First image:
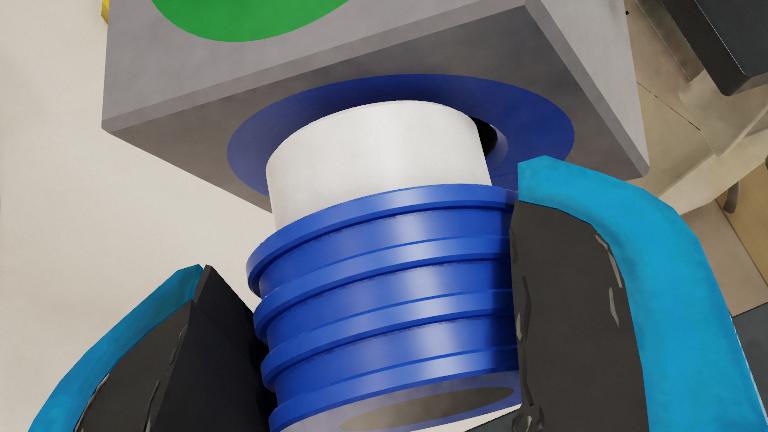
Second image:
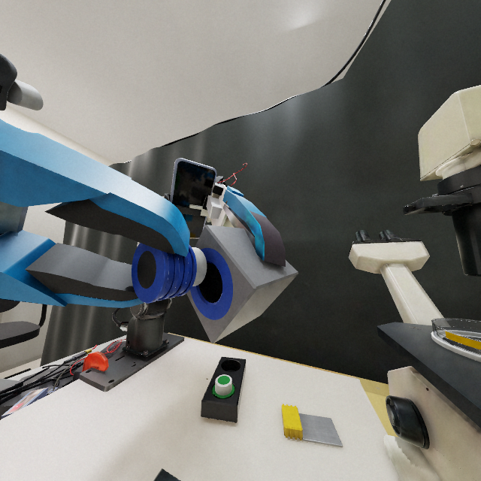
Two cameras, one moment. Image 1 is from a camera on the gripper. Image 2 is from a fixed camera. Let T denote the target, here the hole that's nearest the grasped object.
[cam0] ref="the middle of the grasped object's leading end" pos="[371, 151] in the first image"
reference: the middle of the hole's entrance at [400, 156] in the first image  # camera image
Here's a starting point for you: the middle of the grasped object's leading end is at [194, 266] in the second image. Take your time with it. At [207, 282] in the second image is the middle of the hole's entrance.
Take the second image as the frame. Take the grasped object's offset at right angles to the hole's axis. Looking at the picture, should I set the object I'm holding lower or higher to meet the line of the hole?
lower
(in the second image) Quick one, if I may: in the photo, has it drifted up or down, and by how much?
Up, 15 mm
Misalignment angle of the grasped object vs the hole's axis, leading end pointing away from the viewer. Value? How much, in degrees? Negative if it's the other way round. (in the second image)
8.2
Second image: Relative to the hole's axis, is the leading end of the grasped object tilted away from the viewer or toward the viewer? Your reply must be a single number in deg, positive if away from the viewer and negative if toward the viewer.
8.2
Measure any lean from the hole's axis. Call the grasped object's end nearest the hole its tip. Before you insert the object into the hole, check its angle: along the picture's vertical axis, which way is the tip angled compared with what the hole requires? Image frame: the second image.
Down
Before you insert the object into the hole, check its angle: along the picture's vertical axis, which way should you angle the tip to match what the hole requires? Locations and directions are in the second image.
Up
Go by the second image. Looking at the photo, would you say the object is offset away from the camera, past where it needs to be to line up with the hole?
Yes
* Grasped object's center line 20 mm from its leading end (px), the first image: [398, 277]
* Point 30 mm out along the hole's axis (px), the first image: [410, 331]
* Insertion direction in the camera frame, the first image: [-0.05, -0.94, 0.33]
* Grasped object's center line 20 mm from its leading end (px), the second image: [172, 267]
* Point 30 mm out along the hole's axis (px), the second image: [172, 291]
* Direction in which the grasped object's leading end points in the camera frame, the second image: [0.56, 0.08, 0.83]
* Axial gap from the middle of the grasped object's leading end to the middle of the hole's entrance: 6 mm
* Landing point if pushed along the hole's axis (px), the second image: [200, 265]
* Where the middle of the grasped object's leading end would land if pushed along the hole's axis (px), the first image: [369, 115]
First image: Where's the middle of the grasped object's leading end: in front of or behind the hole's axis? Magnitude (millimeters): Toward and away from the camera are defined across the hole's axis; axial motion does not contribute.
In front, 17 mm
